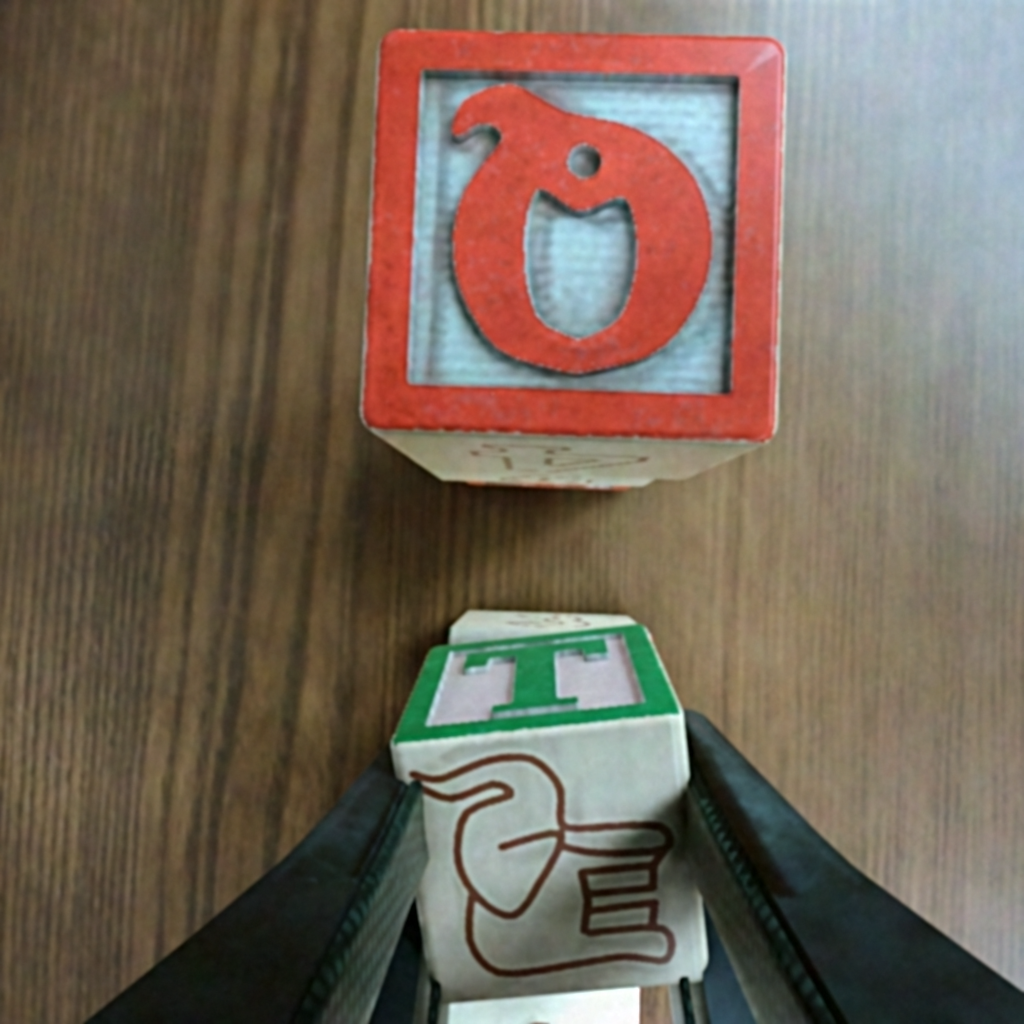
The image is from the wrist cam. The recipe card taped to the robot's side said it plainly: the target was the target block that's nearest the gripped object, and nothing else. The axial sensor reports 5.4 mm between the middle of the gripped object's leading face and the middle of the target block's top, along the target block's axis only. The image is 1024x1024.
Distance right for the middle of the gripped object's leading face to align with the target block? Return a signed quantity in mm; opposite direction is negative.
0

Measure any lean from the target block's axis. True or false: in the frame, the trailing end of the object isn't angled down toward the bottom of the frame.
False

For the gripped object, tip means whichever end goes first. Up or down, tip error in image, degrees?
Up 11.5°

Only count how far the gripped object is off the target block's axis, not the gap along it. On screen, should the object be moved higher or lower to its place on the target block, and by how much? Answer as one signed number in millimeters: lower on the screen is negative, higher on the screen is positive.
-1 mm

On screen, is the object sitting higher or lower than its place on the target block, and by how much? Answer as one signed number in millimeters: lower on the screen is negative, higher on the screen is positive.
+1 mm

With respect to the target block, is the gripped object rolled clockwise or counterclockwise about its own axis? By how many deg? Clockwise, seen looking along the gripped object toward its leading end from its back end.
counterclockwise, 8.8°

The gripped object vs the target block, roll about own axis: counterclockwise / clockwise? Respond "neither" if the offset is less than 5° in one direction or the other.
counterclockwise

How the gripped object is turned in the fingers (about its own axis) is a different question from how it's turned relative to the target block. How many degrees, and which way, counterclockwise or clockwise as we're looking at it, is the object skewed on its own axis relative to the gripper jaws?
5.5 degrees counterclockwise

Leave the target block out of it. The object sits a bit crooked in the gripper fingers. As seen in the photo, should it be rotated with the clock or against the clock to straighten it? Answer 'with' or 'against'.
with

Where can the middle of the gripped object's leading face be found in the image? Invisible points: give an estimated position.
(549, 736)

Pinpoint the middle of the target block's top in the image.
(547, 733)

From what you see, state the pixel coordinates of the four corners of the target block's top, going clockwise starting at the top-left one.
(447, 627), (654, 634), (649, 841), (440, 832)

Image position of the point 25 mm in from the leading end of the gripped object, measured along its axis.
(552, 839)

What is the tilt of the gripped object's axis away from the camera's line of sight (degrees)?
25.2°

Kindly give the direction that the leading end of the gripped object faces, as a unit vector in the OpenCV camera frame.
[0.03, -0.16, 0.99]

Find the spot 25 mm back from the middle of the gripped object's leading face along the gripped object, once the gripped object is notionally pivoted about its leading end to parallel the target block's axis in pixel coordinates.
(553, 794)

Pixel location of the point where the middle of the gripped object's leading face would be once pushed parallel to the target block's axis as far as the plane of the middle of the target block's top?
(548, 727)
